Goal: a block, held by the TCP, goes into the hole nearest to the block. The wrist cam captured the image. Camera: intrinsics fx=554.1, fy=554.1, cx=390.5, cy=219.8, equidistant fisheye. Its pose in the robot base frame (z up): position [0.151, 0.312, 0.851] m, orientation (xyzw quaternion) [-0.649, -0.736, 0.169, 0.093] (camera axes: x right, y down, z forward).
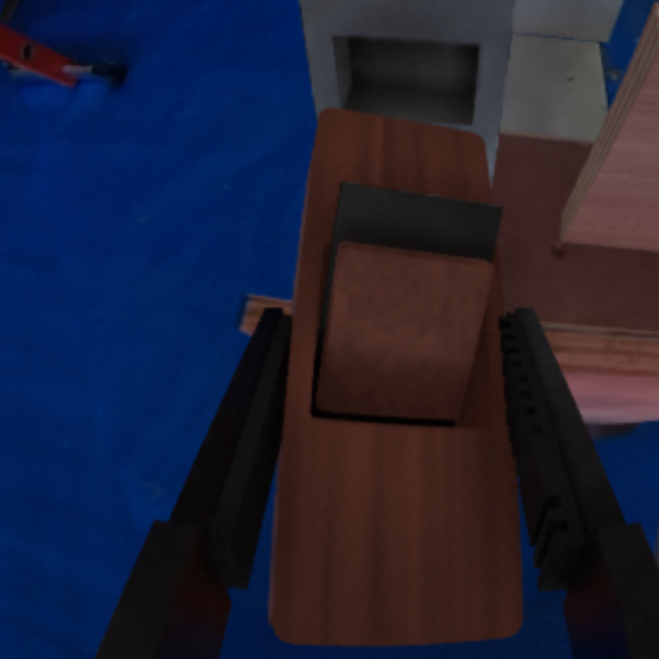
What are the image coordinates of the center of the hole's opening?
x=405, y=81
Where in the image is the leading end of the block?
x=390, y=157
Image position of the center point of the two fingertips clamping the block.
x=398, y=338
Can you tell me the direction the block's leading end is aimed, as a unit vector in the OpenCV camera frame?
[0.01, -0.82, 0.58]
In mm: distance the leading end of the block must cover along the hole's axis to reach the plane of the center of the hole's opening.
29.0 mm
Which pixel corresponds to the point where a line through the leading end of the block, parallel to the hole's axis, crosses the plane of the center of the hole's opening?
x=406, y=90
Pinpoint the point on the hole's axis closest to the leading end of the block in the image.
x=389, y=148
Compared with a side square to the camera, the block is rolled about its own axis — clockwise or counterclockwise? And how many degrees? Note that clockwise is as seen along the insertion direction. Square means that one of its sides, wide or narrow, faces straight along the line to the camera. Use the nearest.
clockwise, 13°
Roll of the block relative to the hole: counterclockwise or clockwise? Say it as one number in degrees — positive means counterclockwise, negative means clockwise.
-15
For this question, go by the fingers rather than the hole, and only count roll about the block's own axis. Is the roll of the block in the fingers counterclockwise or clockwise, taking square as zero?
clockwise
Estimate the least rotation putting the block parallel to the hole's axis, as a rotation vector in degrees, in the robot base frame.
[3, -5, -8]
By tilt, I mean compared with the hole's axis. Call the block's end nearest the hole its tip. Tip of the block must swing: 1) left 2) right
2
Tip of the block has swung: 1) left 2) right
1
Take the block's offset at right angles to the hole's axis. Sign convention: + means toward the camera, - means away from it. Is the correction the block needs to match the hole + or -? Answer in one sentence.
The correction is +.
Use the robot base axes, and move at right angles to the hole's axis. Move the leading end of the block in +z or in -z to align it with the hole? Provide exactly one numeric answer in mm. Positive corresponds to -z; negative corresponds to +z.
-3.0
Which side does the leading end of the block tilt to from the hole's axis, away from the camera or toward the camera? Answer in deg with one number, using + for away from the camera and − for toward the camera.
-3
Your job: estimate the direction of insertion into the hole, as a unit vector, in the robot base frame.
[-0.95, 0.00, -0.32]
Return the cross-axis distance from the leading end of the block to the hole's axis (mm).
3.2 mm
